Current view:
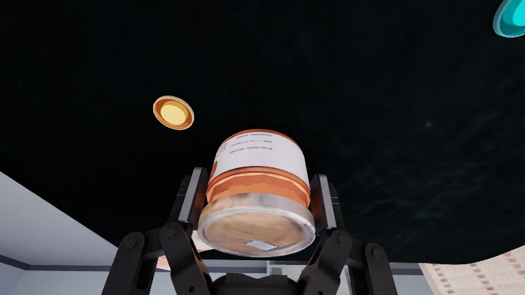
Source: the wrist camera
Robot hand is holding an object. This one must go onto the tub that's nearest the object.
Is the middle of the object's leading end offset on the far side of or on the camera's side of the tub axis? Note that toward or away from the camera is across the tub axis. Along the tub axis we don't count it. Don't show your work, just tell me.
Far side
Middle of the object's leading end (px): [256, 223]
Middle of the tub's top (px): [257, 212]
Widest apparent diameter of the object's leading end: 114 px
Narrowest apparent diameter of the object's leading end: 52 px
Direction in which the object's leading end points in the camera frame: [0.02, -0.69, 0.73]
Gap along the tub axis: 7 mm
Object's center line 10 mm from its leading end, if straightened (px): [256, 237]
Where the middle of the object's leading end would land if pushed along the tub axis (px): [257, 215]
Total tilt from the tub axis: 0°
